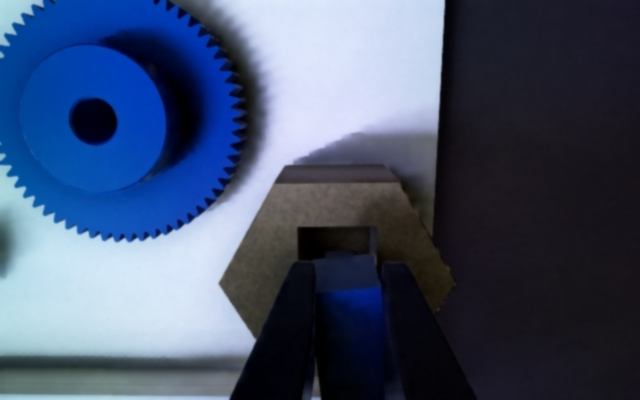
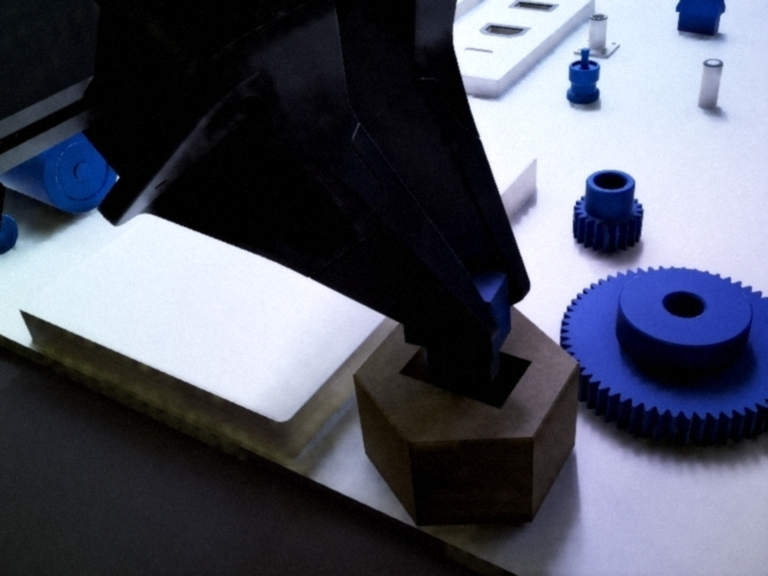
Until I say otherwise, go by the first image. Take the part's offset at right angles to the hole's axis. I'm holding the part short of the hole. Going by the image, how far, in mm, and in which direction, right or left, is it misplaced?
2.2 mm, right
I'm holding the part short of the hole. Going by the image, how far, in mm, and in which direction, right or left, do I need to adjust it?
2.2 mm, left
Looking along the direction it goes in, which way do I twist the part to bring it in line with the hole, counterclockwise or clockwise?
Twist it 6° clockwise.
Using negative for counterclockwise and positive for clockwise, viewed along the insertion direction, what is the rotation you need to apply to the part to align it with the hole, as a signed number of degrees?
+6°
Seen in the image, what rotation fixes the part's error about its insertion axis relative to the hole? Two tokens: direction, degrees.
clockwise 6
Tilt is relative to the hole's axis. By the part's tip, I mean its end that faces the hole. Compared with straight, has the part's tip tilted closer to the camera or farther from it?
Closer to the camera.
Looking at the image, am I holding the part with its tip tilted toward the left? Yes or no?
No
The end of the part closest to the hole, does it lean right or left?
It leans right.
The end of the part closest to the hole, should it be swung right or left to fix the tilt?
It should be swung left.
